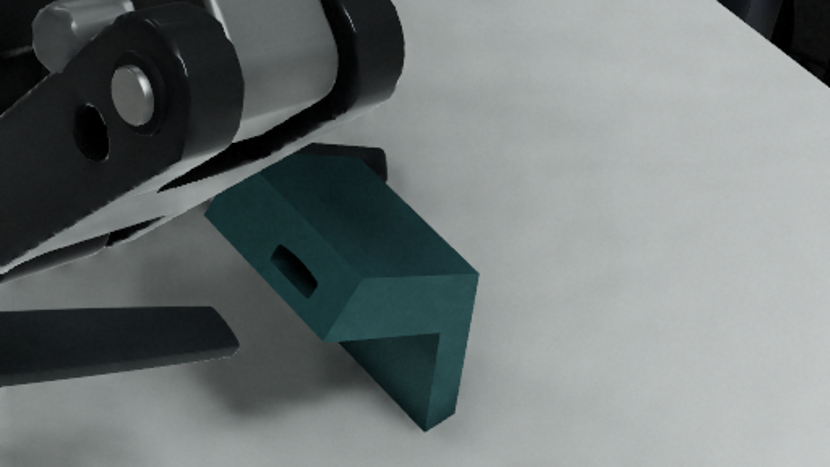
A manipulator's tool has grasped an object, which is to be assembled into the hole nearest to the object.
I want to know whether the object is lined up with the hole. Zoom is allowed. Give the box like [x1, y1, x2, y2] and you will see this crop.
[0, 137, 330, 467]
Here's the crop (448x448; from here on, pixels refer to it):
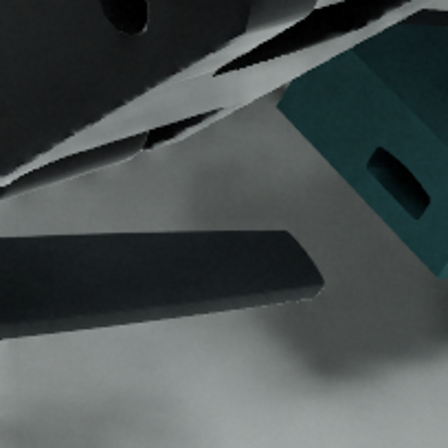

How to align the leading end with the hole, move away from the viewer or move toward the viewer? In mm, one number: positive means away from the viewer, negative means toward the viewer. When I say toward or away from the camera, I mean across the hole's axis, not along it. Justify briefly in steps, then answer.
Leading end at (306, 263), hole at (398, 181)
Gap along the axis ≈ 20.0 mm
Pushed straight in, it lands at (408, 255)
Its miss has a component of 5.9 px toward the viewer
Scale that way ≈ 5.81 px/mm
Offset = 5.9 / 5.81 = 1.0 mm
So: 1.0

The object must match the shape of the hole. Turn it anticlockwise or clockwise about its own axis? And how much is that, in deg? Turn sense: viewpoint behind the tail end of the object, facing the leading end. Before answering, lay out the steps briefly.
Across its leading end, its midline runs from (286, 235) to (326, 290)
Matched to the hole, that would run from (284, 238) to (328, 287)
So it's rolled about 6° clockwise
So: 6° anticlockwise

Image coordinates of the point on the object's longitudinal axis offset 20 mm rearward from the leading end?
(191, 270)

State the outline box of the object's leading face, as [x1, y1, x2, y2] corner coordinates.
[281, 230, 330, 297]
